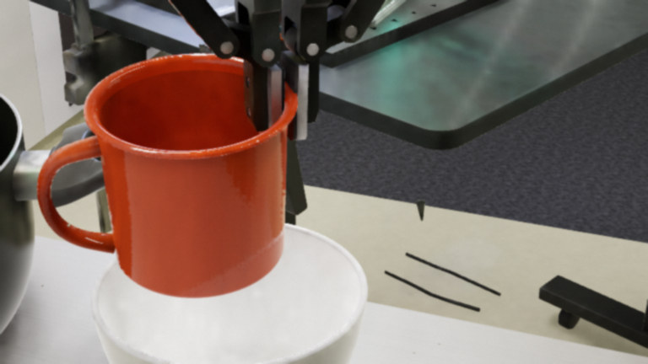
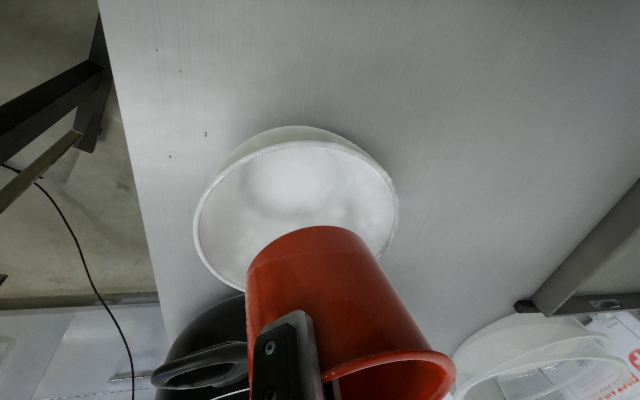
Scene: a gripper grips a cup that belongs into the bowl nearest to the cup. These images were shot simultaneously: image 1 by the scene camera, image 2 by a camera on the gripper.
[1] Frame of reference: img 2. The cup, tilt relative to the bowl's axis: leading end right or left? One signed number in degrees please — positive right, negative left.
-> -5
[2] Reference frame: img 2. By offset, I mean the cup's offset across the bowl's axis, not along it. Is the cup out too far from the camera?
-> Yes
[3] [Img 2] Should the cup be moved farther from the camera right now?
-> No
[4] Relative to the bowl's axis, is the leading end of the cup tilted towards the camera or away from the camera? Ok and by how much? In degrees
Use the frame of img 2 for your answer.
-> 1° away
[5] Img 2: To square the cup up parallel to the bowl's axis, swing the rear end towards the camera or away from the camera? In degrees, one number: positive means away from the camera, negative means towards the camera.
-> +1
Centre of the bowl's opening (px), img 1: (230, 285)
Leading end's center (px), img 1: (200, 249)
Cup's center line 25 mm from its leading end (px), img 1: (197, 205)
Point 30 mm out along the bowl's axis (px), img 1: (227, 231)
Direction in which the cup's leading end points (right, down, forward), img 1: [-0.01, 0.84, 0.54]
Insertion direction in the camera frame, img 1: [0.00, 0.88, 0.47]
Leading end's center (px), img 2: (309, 272)
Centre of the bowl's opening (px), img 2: (302, 235)
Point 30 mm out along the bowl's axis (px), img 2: (309, 272)
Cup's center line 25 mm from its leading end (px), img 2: (320, 306)
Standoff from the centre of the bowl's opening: 2.0 cm
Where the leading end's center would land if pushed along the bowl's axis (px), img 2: (305, 249)
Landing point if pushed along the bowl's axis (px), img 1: (202, 284)
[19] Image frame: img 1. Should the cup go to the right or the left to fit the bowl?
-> It should go to the right.
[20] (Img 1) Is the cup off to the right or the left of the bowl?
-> It's off to the left.
